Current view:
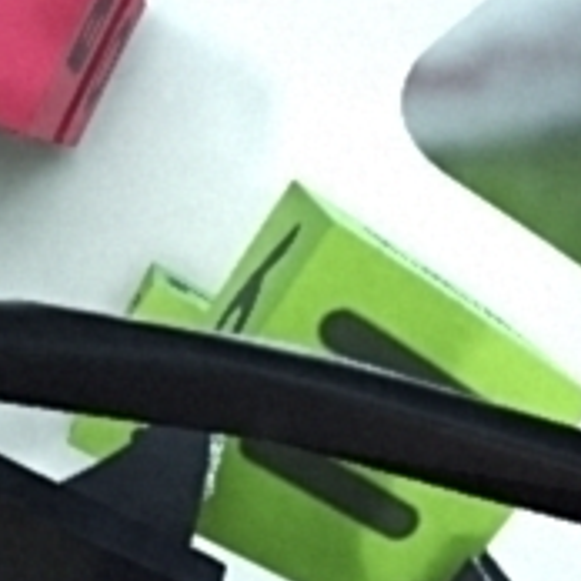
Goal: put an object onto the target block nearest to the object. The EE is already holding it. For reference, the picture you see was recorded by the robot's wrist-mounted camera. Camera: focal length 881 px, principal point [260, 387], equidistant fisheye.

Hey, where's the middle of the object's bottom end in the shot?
[329, 350]
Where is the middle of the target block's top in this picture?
[190, 407]
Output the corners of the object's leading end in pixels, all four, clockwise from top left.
[292, 176], [497, 311], [359, 503], [155, 390]
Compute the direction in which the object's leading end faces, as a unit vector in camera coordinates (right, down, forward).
[-0.08, -0.35, 0.94]
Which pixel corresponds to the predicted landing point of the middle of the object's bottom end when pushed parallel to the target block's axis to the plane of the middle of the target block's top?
[284, 302]
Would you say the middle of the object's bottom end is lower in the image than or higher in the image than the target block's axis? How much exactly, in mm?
Higher, 28 mm
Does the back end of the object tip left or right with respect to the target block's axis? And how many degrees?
Left, 3 degrees
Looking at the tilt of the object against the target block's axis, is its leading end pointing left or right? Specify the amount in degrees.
Right, 3 degrees
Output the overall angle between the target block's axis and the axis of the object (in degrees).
6 degrees
